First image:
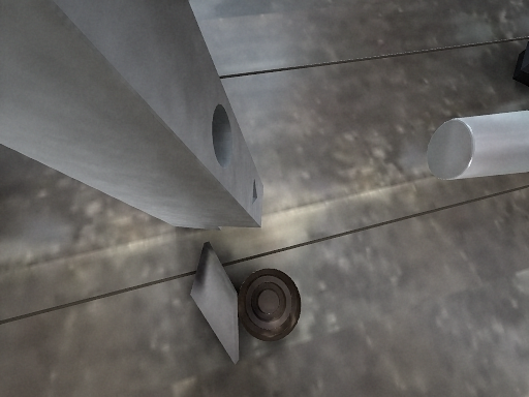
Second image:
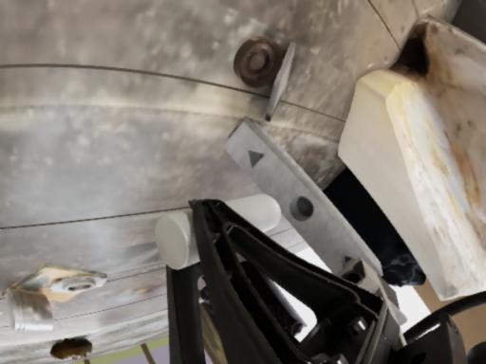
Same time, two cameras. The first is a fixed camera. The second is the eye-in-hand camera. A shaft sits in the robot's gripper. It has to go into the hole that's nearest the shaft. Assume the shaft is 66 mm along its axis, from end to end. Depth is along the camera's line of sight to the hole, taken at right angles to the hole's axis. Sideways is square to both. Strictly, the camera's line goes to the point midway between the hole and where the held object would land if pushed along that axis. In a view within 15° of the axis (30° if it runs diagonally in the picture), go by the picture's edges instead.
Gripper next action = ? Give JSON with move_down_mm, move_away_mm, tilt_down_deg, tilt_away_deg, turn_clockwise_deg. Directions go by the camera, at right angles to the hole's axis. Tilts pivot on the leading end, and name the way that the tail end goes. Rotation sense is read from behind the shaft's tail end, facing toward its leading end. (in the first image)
{"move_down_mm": -5.6, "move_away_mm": -4.6, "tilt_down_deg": 4, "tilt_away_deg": -5, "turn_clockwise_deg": 0}
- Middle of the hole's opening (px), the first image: (223, 138)
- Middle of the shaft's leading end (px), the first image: (446, 151)
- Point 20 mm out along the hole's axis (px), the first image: (281, 136)
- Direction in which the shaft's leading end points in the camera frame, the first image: [-0.99, 0.07, 0.07]
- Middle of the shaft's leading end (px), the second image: (265, 211)
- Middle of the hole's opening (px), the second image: (301, 208)
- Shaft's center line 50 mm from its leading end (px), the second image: (203, 231)
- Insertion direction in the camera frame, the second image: [0.47, -0.01, 0.88]
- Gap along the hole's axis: 73.4 mm
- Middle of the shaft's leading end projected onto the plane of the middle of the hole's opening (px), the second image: (298, 200)
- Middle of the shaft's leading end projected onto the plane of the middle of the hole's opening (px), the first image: (228, 154)
